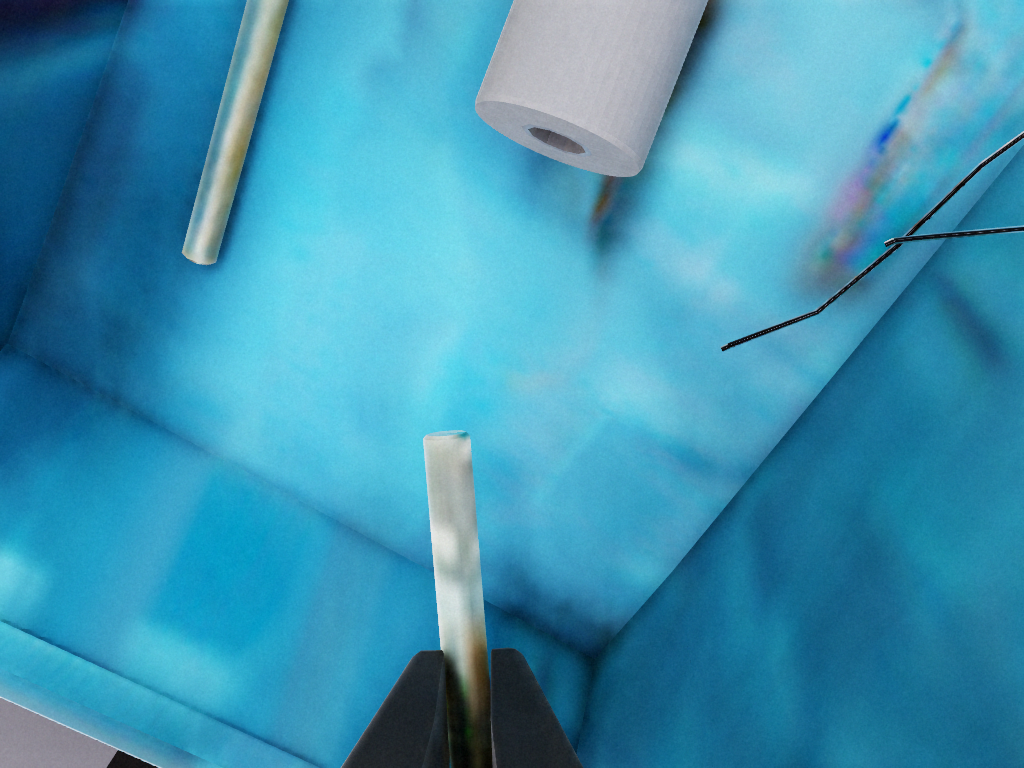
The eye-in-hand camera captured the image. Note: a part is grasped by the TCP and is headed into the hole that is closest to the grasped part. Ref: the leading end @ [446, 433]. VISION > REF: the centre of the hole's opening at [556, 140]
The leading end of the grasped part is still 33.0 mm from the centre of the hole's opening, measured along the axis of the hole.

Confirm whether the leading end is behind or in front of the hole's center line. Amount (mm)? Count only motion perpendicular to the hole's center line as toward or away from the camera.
Behind, 5.0 mm
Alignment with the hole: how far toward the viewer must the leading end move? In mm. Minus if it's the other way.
5.0
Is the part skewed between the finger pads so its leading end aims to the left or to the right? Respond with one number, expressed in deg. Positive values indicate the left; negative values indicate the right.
3
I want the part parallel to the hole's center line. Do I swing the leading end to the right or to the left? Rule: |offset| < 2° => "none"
Right
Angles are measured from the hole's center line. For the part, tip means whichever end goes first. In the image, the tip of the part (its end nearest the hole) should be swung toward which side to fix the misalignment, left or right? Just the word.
right
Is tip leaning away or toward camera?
toward
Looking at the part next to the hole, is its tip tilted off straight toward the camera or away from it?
Its tip is tilted off toward the camera.
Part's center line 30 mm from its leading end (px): [467, 696]
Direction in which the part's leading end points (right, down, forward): [-0.08, -0.99, -0.08]
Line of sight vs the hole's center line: 77°
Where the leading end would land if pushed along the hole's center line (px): [555, 151]
